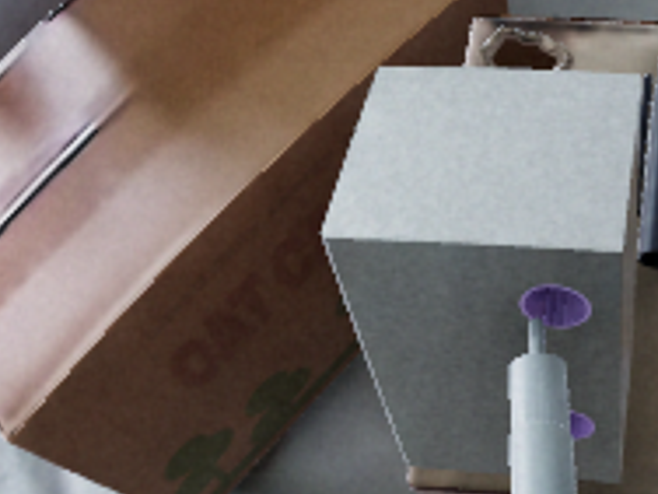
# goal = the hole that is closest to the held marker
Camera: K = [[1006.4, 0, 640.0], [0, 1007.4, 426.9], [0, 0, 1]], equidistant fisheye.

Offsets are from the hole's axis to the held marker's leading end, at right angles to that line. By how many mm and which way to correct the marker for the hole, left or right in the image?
3 mm right

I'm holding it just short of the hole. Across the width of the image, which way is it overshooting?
To the left.

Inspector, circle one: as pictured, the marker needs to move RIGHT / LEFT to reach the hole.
Right

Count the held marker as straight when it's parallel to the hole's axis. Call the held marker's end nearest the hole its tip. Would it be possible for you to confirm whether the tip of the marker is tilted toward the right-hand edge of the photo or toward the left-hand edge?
It is tilted toward the left-hand edge.

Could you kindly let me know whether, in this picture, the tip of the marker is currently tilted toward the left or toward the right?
The tip is tilted toward the left.

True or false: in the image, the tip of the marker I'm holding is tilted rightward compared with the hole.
False
